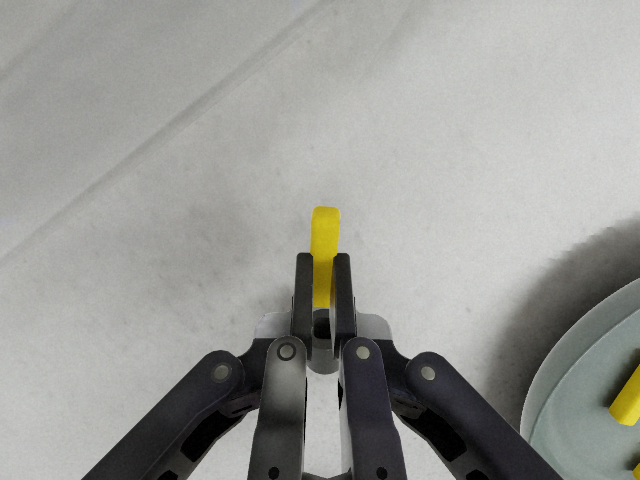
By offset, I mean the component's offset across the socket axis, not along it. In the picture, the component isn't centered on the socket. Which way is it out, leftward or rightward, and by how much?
Leftward, 2.9 mm
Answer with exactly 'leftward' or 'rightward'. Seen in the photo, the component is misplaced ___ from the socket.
leftward
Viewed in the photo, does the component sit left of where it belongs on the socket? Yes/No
Yes
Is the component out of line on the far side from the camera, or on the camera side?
On the camera side, 3.4 mm.
